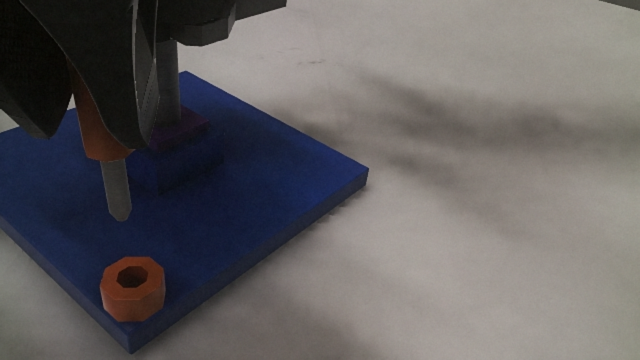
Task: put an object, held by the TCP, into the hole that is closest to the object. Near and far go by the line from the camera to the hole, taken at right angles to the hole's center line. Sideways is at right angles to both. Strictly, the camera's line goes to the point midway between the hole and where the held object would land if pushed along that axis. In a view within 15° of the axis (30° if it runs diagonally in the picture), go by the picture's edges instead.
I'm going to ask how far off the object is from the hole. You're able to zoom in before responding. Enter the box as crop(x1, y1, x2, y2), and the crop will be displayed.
crop(20, 110, 210, 300)
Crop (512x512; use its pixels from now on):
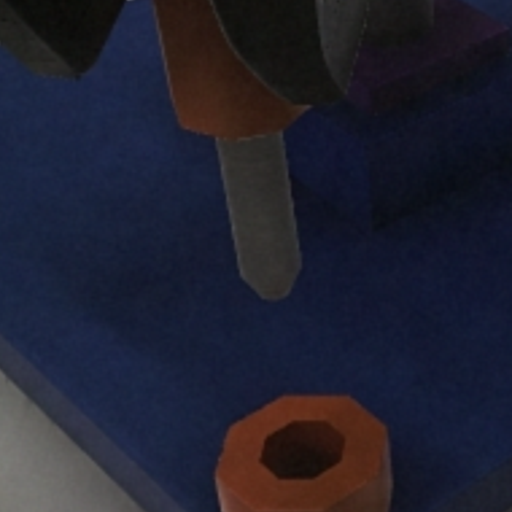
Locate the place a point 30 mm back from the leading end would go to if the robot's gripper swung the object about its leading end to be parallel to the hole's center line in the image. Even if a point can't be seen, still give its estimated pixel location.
[246, 87]
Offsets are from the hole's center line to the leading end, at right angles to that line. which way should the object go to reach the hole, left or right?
right
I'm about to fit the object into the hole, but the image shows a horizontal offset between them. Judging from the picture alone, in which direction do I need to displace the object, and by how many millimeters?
Right, 0.7 mm.
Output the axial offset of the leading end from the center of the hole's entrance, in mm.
21.6 mm
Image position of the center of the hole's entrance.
[303, 449]
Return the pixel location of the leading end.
[275, 292]
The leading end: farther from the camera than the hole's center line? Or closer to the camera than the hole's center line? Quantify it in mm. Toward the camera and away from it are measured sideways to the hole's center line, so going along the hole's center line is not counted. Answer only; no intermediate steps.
farther, 6.3 mm
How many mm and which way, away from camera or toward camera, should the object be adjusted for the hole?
6.3 mm toward the camera.
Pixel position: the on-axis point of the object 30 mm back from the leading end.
[241, 89]
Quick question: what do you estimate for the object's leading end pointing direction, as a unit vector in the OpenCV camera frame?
[-0.10, 0.79, 0.60]
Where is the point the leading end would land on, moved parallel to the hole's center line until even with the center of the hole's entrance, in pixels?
[292, 416]
